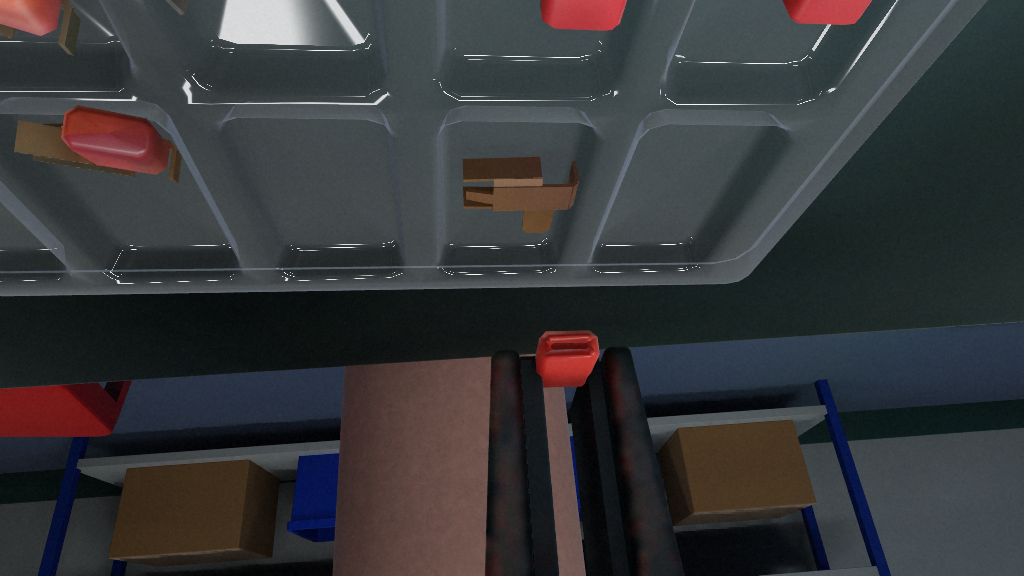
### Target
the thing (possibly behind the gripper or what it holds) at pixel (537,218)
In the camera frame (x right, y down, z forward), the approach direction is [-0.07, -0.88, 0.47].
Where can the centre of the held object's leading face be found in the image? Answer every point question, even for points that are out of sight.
(563, 346)
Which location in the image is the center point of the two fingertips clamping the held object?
(555, 382)
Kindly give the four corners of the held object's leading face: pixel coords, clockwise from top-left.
(538, 330), (597, 329), (584, 359), (532, 361)
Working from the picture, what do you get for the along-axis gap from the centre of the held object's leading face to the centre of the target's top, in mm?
18.2 mm
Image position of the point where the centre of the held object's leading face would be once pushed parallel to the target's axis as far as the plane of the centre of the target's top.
(550, 239)
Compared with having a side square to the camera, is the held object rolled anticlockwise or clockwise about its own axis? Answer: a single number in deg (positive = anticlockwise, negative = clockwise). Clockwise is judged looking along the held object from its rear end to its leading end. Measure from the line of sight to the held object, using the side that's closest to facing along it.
-9
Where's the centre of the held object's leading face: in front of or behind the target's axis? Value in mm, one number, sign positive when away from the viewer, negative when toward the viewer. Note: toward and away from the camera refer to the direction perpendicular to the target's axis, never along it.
6.3
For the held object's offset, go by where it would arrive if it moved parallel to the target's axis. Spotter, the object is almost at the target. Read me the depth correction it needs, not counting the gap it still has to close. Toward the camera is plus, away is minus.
+6.3 mm
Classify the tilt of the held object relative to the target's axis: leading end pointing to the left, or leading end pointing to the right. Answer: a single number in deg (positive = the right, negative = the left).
1
